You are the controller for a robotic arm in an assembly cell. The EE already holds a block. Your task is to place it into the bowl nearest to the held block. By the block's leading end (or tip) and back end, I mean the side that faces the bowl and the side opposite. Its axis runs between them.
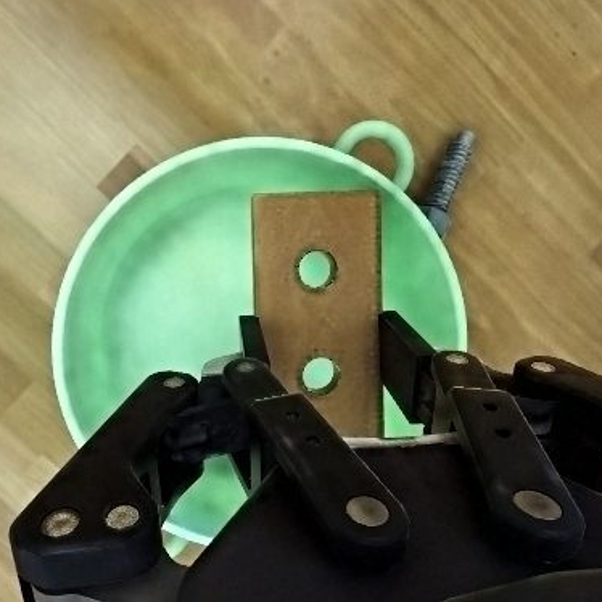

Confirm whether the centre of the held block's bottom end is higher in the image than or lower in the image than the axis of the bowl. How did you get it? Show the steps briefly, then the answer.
Leading end at [313, 322], bowl at [265, 352]
Gap along the axis ≈ 5.7 mm
Pushed straight in, it lands at [309, 320]
Its miss has a component of 31.5 px toward the top of the picture
Scale that way ≈ 2.69 px/mm
Offset = 31.5 / 2.69 = 11.7 mm
Final answer: higher

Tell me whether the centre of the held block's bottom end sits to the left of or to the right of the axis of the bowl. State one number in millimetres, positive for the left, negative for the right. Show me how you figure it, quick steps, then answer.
Leading end at [313, 322], bowl at [265, 352]
Gap along the axis ≈ 5.7 mm
Pushed straight in, it lands at [309, 320]
Its miss has a component of 44.0 px to the right
Scale that way ≈ 2.69 px/mm
Offset = 44.0 / 2.69 = 16.4 mm
Final answer: -16.4
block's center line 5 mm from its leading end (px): [316, 323]
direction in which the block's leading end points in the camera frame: [0.01, -0.05, 1.00]
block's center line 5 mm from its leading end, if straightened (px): [317, 324]
